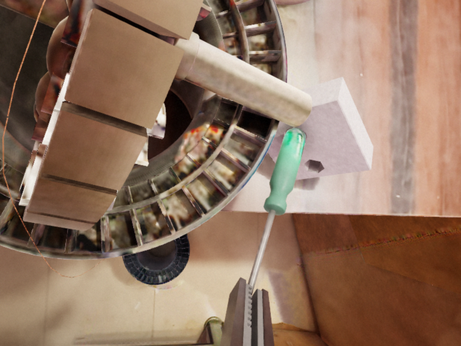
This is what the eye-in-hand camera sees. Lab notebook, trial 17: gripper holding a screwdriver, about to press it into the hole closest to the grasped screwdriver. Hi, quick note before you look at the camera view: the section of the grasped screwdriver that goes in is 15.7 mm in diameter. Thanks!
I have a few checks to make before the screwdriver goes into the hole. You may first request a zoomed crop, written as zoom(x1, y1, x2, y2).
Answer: zoom(240, 90, 360, 210)
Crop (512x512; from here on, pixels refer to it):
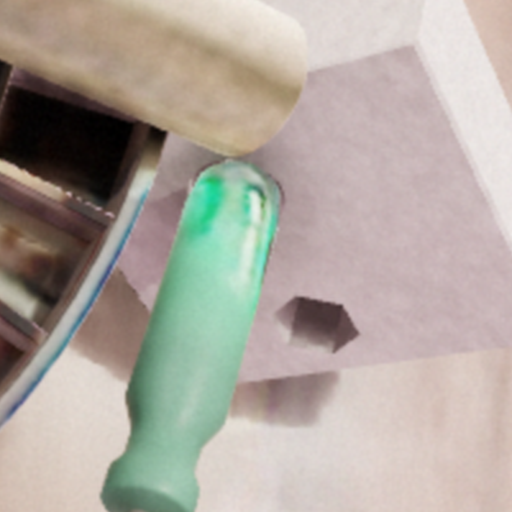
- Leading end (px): [241, 180]
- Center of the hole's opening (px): [236, 196]
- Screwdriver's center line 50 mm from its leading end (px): [171, 424]
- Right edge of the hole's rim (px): [284, 209]
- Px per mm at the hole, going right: 5.8
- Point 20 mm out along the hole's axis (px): [211, 279]
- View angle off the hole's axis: 45.4°
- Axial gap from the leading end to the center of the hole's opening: 2.1 mm
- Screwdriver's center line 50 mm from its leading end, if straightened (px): [173, 409]
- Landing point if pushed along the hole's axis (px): [244, 172]
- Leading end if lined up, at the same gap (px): [233, 204]

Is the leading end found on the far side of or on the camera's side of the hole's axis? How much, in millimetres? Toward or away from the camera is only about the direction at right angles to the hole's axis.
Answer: Camera's side, 6.1 mm

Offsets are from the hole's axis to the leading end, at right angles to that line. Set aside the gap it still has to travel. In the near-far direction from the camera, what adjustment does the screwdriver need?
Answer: Move it farther from the camera.

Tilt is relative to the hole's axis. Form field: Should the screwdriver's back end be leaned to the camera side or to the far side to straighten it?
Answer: The back end should be leaned 4.7° to the camera side.
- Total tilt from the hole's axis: 4.7°
